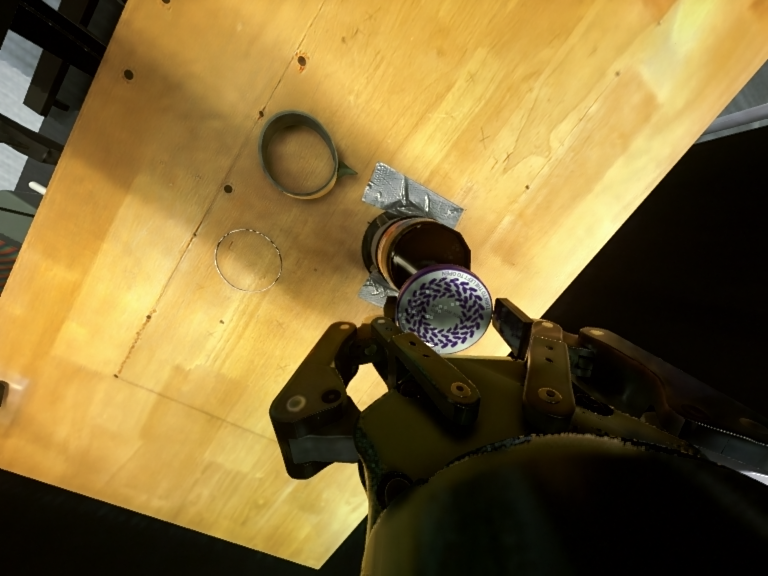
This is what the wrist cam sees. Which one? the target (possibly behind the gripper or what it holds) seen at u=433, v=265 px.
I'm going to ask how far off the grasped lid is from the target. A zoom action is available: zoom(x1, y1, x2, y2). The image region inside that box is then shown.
zoom(310, 170, 530, 390)
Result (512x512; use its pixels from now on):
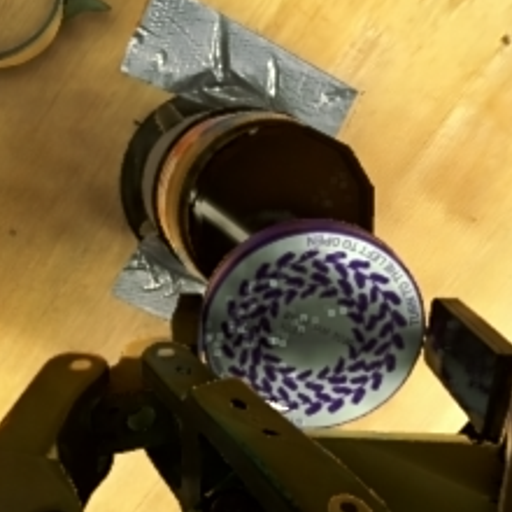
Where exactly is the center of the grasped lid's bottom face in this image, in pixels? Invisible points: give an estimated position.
(306, 323)
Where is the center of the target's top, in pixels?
(286, 221)
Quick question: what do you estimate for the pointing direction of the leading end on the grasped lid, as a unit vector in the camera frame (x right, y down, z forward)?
[0.07, -0.31, 0.95]
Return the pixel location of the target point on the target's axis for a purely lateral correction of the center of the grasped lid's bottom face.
(300, 228)
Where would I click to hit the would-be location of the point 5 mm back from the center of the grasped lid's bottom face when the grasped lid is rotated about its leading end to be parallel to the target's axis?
(312, 329)
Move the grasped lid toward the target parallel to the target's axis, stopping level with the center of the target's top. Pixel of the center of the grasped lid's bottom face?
(292, 309)
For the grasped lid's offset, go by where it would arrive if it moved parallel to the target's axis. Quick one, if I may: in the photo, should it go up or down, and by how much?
Up, 30 mm
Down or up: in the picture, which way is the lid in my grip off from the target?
down
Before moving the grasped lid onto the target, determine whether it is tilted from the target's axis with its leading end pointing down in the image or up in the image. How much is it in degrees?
up, 4°
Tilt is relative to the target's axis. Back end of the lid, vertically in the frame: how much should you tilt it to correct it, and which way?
4°, up
